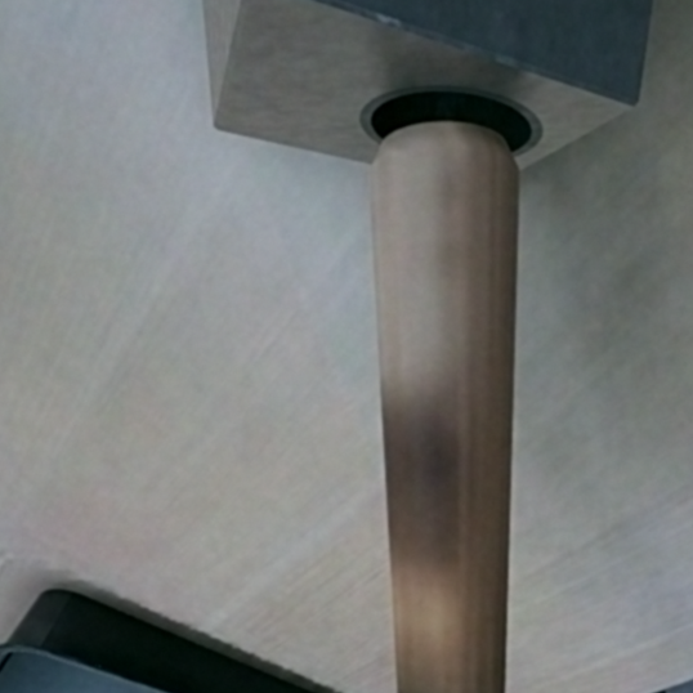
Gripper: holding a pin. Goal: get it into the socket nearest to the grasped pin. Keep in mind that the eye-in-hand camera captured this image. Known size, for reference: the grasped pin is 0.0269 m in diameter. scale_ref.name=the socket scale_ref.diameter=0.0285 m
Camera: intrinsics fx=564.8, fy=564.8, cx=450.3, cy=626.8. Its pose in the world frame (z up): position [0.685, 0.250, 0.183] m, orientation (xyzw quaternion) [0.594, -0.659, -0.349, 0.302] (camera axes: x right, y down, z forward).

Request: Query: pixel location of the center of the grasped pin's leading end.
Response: (443, 149)
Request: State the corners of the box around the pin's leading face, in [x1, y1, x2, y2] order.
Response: [376, 118, 511, 173]
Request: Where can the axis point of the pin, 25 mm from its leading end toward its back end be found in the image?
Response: (446, 310)
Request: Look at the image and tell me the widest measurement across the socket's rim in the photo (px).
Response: 162
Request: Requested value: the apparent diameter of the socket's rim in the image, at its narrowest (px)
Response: 68
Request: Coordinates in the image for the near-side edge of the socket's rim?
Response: (453, 91)
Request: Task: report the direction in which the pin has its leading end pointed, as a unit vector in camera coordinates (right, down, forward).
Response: [-0.01, -0.92, -0.39]
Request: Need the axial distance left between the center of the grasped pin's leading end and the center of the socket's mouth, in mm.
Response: 4
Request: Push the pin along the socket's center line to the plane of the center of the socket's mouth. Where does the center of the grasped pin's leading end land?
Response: (444, 123)
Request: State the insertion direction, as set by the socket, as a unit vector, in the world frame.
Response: [0.84, -0.14, -0.53]
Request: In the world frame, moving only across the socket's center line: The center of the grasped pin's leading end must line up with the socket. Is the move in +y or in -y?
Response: -y
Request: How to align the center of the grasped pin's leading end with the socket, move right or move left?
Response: Right
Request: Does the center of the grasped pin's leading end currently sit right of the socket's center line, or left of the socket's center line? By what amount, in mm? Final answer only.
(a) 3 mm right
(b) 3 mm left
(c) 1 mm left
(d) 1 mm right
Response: c
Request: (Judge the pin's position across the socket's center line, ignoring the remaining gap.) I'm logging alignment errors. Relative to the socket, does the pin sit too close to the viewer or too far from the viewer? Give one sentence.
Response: It sits too close to the viewer.
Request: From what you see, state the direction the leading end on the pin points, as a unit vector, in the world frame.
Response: [0.84, -0.07, -0.53]
